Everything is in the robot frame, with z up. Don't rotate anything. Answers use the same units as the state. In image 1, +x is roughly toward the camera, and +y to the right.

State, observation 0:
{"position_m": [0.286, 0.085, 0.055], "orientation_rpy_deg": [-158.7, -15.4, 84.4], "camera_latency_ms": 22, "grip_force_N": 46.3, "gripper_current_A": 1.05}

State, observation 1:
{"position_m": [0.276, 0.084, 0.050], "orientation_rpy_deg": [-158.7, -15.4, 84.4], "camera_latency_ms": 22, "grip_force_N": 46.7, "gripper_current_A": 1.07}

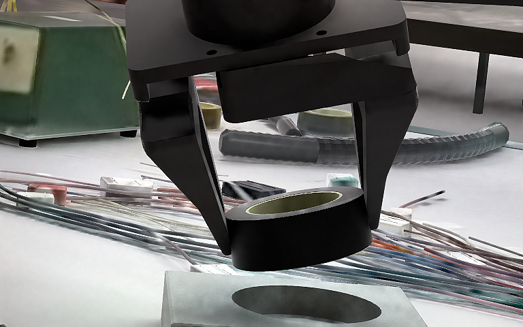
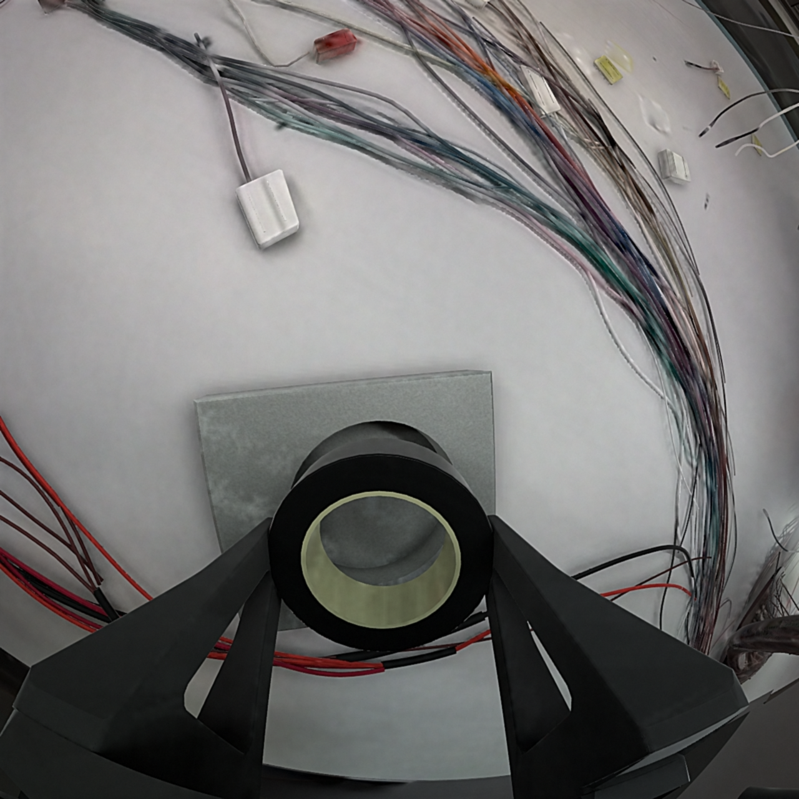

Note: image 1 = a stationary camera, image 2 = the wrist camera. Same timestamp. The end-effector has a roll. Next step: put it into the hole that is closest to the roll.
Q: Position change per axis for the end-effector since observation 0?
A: [-0.010, -0.001, -0.005]
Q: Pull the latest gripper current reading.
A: 1.07 A
